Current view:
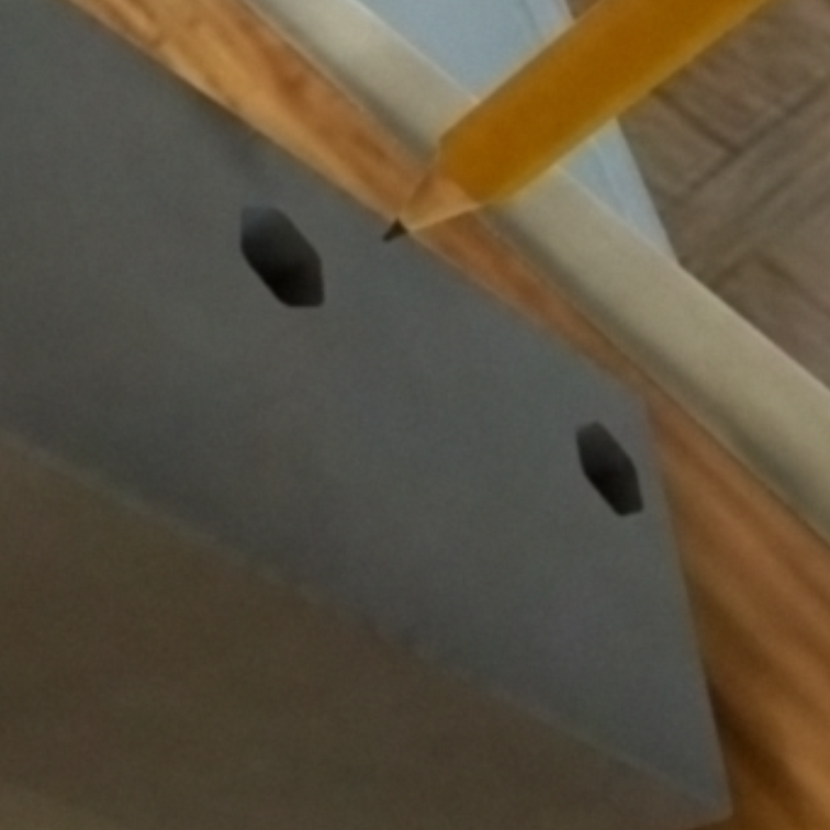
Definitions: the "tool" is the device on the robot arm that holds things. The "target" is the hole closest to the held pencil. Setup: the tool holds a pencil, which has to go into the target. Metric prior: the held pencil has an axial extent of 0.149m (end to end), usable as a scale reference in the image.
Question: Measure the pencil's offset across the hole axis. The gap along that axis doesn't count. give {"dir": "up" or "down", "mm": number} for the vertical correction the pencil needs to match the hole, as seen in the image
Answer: {"dir": "up", "mm": 3.9}
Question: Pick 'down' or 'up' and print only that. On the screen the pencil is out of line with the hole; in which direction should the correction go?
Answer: up
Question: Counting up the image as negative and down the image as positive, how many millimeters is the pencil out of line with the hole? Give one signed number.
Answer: +3.9 mm
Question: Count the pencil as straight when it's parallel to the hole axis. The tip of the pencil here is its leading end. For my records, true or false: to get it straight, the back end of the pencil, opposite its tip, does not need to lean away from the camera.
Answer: False
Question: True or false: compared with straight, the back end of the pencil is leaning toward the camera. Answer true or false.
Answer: true
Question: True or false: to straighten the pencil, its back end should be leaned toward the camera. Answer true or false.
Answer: false
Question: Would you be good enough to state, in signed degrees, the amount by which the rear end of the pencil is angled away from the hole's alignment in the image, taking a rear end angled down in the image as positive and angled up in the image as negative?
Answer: -6°
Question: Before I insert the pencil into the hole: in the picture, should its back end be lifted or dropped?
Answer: Dropped
